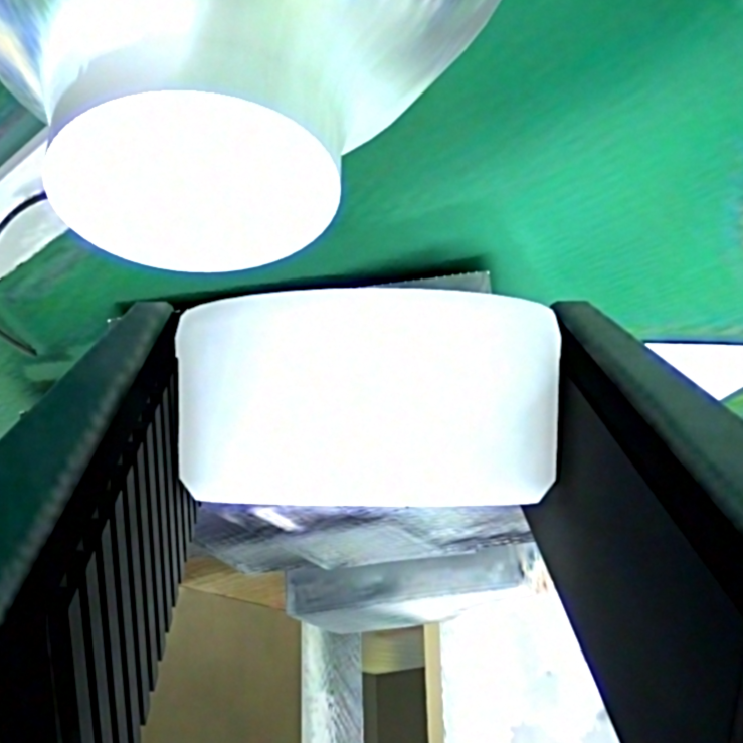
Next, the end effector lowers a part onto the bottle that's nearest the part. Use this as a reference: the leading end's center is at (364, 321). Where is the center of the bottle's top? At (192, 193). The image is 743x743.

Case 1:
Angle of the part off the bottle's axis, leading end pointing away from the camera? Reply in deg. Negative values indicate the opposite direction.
-21
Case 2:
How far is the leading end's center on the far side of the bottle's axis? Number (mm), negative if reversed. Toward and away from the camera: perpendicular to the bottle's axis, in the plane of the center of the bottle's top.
-1.4
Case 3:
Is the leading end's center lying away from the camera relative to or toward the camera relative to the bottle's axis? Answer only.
Toward
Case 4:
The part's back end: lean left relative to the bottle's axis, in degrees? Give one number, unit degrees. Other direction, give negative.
0
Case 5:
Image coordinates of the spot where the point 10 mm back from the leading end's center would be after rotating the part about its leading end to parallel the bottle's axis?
(367, 417)
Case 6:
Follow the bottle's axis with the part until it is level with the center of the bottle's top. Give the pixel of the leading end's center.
(361, 187)
